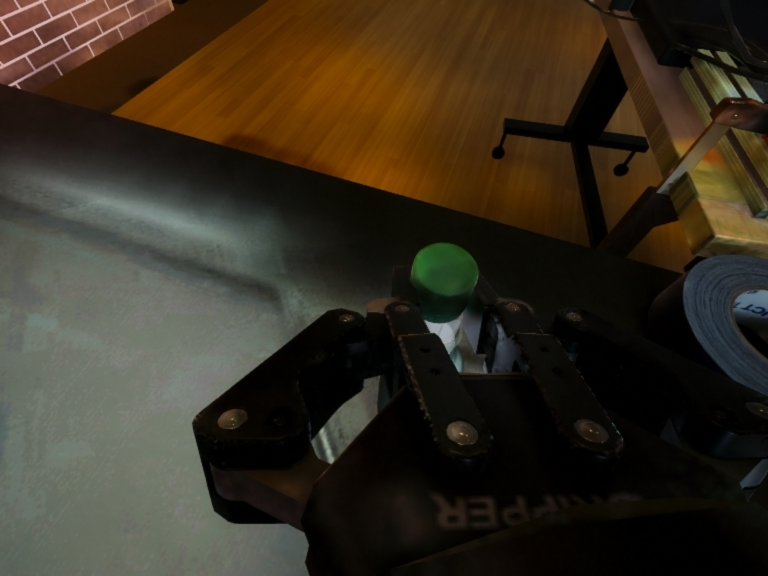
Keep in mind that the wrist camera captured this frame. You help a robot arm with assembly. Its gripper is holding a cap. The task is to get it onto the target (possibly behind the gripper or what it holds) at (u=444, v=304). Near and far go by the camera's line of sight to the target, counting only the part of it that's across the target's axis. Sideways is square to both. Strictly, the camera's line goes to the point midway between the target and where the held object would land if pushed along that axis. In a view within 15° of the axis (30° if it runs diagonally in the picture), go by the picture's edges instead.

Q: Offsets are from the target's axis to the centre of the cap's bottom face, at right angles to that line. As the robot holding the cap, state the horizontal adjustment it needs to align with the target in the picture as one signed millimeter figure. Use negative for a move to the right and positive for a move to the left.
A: -4 mm
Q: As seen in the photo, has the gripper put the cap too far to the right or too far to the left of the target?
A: It has put it too far to the left.
